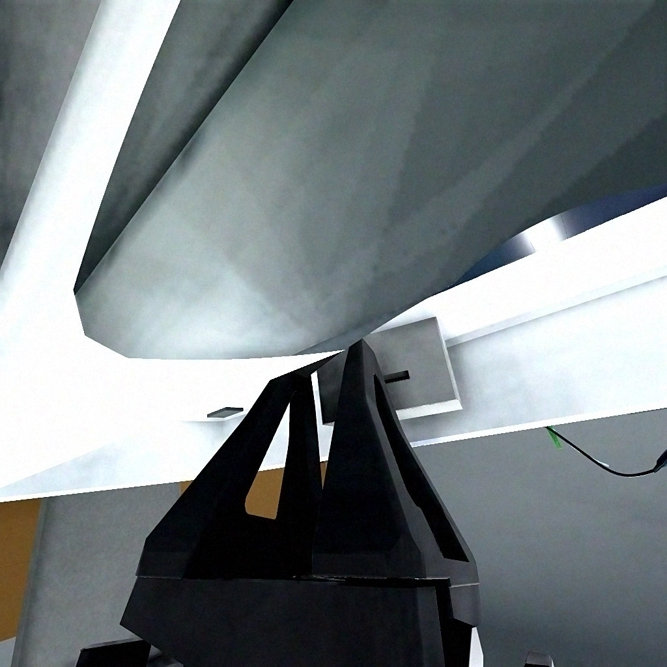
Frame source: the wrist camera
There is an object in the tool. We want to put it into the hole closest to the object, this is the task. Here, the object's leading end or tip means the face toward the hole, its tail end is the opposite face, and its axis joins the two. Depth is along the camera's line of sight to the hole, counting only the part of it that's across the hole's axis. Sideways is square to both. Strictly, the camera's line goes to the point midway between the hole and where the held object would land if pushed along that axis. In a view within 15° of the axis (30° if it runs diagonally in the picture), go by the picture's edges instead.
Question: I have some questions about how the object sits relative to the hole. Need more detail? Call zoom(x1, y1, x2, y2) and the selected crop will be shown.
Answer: zoom(240, 220, 480, 460)
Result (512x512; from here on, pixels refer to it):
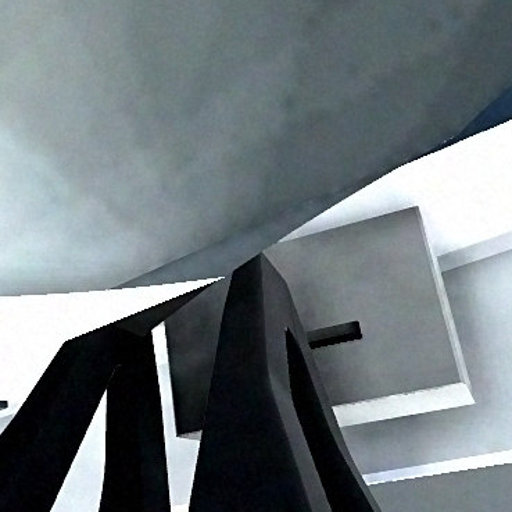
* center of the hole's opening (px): (287, 345)
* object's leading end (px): (195, 290)
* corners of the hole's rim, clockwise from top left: (217, 351), (358, 320), (362, 338), (220, 368)
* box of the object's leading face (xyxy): [137, 241, 255, 337]
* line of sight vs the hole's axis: 19°
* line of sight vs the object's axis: 31°
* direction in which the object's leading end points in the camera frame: [0.45, 0.32, 0.84]
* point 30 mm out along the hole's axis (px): (233, 311)
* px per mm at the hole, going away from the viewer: 4.9
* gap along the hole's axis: 11.4 mm
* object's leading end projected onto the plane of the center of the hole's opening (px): (217, 303)
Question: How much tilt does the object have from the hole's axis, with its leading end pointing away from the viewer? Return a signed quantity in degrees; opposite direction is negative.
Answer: -4
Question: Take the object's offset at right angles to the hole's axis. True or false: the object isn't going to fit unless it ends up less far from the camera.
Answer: True
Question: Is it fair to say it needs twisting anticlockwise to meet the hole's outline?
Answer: No
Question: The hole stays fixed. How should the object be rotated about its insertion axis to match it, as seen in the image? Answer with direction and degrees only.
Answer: clockwise 23 degrees
